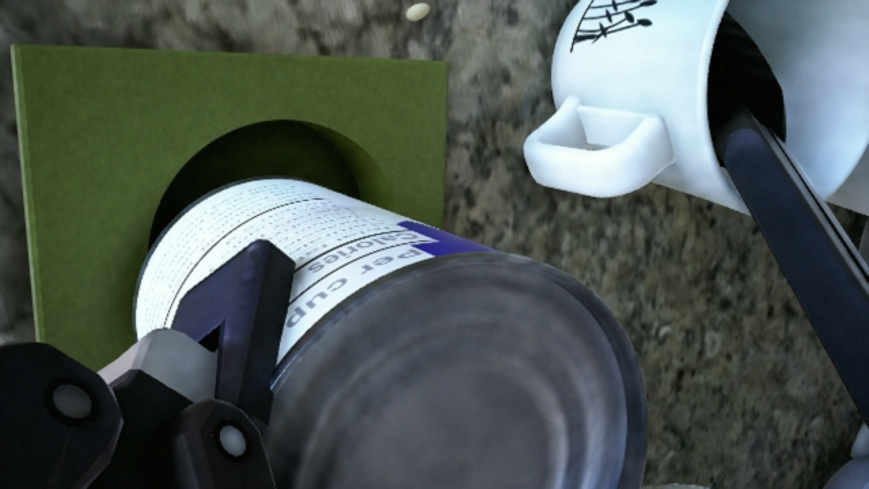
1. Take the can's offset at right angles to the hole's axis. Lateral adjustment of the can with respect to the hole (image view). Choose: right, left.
Right

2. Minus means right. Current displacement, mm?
6.5 mm

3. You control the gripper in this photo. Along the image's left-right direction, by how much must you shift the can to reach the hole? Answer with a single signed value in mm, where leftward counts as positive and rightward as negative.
-6.5 mm

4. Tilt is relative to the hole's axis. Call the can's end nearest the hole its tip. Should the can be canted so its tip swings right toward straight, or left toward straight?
Left

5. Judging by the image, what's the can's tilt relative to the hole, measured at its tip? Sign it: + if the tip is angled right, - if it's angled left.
2.3°

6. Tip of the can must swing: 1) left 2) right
1

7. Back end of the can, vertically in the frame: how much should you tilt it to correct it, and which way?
2.0°, down

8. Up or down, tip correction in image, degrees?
Up 2.0°

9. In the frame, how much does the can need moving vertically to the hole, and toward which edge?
13.9 mm, toward the top edge

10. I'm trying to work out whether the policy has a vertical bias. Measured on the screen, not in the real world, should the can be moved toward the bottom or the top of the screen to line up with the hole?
Top
